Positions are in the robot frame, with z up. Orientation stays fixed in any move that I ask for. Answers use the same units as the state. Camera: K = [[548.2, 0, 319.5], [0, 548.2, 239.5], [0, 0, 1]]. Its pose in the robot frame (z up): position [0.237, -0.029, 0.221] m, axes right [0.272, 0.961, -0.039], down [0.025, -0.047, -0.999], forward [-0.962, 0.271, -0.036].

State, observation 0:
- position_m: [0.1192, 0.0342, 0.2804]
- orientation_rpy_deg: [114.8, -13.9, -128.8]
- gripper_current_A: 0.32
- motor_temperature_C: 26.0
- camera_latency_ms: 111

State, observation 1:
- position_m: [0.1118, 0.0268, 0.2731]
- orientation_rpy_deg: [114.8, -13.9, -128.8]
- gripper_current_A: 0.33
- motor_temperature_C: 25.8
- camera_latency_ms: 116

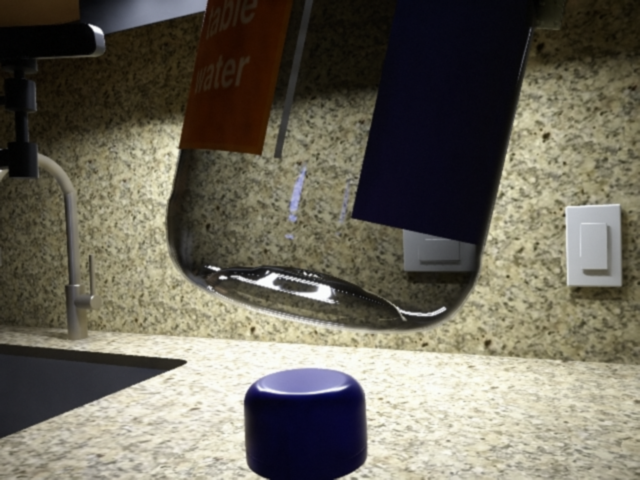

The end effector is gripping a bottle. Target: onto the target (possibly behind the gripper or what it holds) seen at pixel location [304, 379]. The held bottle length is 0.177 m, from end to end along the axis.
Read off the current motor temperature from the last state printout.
25.8 C
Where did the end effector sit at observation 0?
[0.1192, 0.0342, 0.2804]
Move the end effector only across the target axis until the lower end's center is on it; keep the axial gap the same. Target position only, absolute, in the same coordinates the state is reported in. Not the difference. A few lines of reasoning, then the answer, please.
Now at [0.1118, 0.0268, 0.2731]
Move by [-0.0157, 0.0029, 0.0000]
x: 0.1118 - 0.0157 = 0.0961
y: 0.0268 + 0.0029 = 0.0297
z: 0.2731 + 0.0000 = 0.2731
=> [0.0961, 0.0297, 0.2731]
